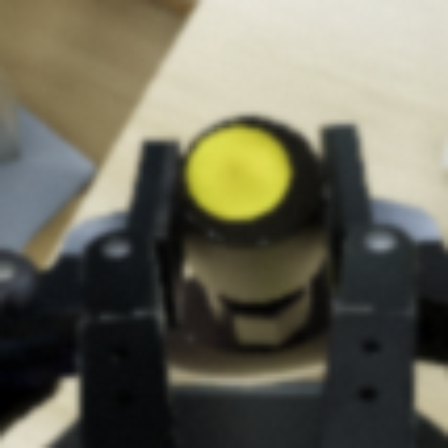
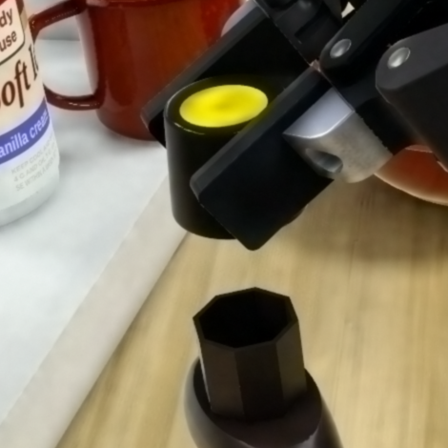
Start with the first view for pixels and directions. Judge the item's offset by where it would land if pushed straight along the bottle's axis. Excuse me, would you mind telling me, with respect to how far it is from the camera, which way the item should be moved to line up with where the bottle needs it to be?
Farther from the camera

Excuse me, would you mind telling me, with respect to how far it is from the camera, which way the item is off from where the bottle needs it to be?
Too near the camera
